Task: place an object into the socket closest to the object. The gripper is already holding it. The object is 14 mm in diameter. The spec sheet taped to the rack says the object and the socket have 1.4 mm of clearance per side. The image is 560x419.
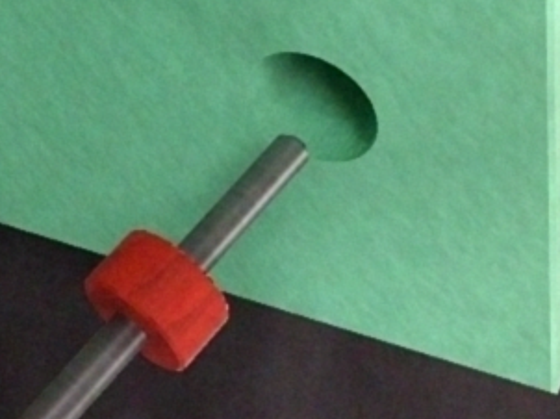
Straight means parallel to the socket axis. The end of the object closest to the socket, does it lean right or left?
It leans right.
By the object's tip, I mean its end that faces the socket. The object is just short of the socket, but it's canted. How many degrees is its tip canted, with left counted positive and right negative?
-7°
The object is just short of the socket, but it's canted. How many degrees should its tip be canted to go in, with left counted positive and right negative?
+7°
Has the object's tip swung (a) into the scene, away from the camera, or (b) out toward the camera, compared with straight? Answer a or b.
b
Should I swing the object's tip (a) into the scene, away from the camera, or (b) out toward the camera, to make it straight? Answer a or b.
a
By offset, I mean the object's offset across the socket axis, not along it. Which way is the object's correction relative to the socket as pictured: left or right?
Left
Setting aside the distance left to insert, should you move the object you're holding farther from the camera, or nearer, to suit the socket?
Farther
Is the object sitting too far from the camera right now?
No
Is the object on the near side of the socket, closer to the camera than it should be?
Yes
